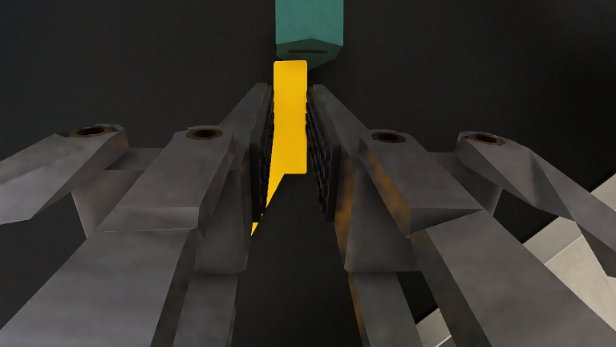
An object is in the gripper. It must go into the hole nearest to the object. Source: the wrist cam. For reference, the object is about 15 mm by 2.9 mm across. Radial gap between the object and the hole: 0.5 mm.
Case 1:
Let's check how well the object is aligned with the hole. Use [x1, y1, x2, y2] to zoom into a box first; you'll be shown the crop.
[230, 10, 410, 190]
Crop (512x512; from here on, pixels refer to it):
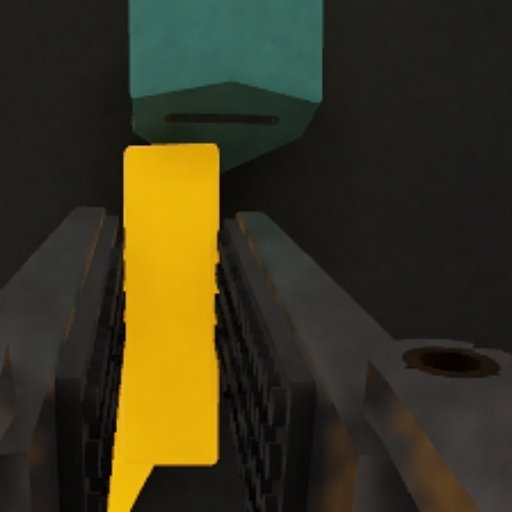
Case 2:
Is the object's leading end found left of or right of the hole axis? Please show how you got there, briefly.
Leading end at (171, 146), hole at (222, 118)
Gap along the axis ≈ 1.9 mm
Pushed straight in, it lands at (171, 133)
Its miss has a component of 51.0 px left
Scale that way ≈ 6.46 px/mm
Offset = 51.0 / 6.46 = 7.9 mm
Answer: left
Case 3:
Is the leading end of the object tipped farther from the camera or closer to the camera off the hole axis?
farther
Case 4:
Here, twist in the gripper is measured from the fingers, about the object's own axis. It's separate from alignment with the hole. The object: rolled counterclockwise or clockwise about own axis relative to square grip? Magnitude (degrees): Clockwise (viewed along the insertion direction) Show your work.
Across its leading end, its midline runs from (125, 147) to (218, 144)
Square in the fingers, that would run from (124, 144) to (218, 147)
So it's rolled about 9° counterclockwise
Answer: counterclockwise, 9 deg
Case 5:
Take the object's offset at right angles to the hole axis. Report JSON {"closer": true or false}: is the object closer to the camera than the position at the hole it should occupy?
{"closer": false}
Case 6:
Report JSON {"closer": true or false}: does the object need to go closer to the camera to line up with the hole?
{"closer": true}
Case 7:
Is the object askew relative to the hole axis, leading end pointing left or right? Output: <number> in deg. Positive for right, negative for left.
+1
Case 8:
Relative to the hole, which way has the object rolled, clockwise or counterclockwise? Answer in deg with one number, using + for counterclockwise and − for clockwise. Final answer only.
+9
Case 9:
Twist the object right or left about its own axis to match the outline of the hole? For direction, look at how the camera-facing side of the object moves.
right
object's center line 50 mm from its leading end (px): (168, 458)
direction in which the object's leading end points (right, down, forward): [0.00, -1.00, 0.06]
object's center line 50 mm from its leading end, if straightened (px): (173, 458)
